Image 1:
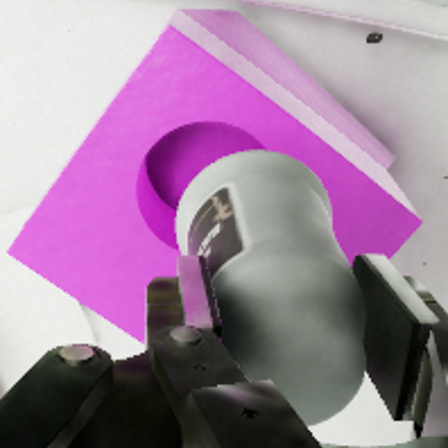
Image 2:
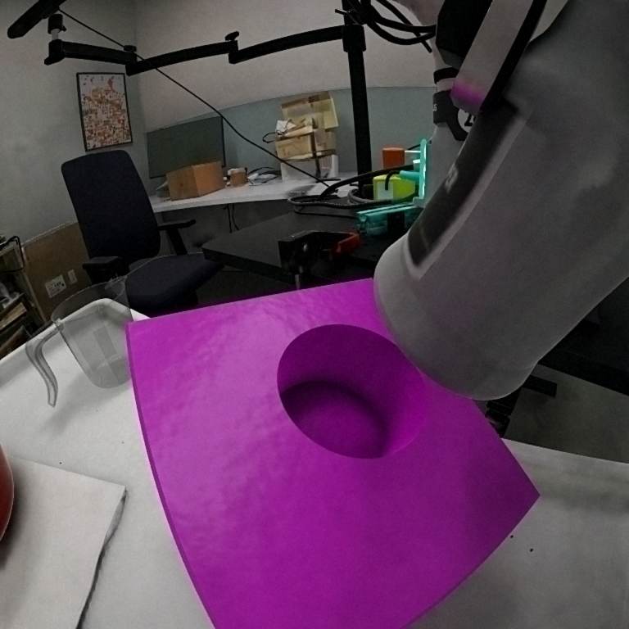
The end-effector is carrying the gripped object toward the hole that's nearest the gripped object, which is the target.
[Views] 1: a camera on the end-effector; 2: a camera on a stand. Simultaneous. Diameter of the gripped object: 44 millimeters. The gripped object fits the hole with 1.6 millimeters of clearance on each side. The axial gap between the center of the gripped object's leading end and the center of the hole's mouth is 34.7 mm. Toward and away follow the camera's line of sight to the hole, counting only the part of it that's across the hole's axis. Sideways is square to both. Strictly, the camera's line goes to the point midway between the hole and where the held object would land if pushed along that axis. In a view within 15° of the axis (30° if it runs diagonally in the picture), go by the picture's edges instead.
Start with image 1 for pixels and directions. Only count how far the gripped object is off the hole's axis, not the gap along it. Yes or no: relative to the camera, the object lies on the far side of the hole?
No

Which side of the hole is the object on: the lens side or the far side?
the lens side

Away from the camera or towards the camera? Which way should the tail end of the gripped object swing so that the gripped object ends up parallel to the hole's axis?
towards

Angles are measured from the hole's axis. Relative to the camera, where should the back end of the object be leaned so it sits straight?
Toward the camera

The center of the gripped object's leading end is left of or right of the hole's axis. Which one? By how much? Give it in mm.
right, 13.1 mm

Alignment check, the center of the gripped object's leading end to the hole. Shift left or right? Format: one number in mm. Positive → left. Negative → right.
13.1

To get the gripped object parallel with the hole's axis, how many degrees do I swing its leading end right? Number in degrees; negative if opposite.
4.8

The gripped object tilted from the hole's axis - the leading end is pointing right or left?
left

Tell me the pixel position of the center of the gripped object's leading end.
(253, 221)

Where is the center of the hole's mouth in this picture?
(208, 191)

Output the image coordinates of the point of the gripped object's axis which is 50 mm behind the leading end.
(284, 326)

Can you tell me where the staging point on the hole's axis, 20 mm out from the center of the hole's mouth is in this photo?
(207, 213)

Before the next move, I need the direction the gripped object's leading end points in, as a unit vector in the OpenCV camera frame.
[-0.01, -0.50, 0.87]

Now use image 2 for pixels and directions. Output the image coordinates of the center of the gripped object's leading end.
(457, 313)

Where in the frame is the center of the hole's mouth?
(356, 383)

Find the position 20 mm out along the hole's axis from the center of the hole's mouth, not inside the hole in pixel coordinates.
(382, 339)

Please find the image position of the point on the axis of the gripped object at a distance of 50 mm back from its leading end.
(600, 130)

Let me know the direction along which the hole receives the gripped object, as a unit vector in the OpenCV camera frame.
[-0.22, 0.70, 0.68]

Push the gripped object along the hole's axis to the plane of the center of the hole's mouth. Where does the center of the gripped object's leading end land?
(398, 393)

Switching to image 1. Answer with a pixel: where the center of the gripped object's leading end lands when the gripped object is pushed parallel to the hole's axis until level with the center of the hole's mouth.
(247, 182)

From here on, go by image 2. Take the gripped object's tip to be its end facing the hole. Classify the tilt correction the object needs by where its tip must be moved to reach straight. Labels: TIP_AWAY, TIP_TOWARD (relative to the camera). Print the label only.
TIP_TOWARD

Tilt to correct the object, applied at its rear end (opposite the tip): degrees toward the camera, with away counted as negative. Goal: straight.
-5.3°
